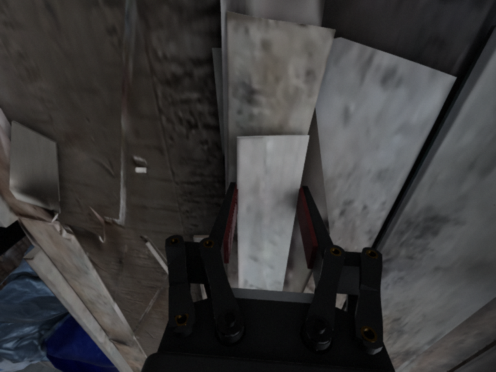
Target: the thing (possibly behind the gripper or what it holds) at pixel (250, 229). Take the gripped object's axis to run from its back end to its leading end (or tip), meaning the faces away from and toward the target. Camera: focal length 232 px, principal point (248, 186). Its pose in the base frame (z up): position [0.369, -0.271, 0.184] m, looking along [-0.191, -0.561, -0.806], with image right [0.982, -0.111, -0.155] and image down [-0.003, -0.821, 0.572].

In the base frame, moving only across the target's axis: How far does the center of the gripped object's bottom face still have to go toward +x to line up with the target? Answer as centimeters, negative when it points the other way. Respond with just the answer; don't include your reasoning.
-1.60

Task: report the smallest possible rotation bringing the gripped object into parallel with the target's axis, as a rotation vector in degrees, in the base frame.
[5, -12, 0]

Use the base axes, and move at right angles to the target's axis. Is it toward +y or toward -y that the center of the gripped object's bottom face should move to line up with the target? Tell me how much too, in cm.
0.26 cm +y

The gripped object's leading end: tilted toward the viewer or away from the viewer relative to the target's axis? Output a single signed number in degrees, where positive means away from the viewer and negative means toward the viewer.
+8

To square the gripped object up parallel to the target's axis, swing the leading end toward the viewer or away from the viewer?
Toward

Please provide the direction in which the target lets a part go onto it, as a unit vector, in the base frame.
[0.00, 0.00, -1.00]

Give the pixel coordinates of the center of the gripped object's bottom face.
(263, 245)

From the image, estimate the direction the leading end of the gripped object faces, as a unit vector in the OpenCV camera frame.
[-0.05, -0.48, 0.87]

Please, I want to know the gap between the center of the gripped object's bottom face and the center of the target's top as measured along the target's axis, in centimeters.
1.86

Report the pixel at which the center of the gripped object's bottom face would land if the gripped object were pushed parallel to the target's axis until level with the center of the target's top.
(265, 231)

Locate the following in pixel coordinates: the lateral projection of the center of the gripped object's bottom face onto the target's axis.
(247, 243)
